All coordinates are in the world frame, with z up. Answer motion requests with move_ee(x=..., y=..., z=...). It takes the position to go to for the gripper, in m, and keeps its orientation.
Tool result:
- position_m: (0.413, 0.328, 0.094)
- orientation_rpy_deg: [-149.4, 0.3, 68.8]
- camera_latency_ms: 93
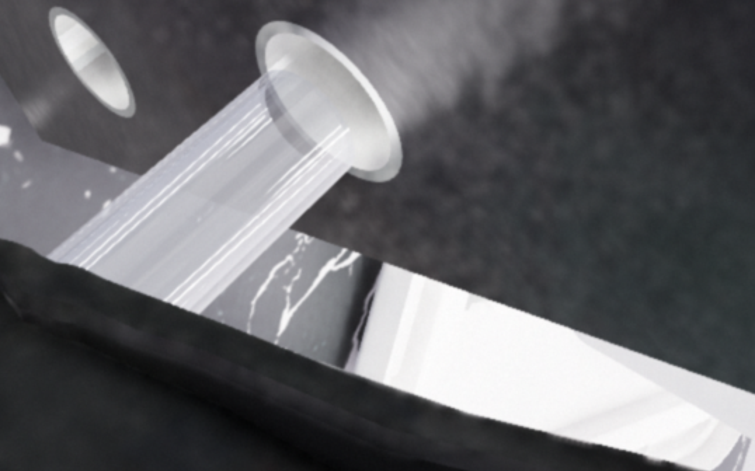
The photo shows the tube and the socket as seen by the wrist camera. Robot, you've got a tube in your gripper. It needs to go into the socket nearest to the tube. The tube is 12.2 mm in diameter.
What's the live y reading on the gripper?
0.328 m
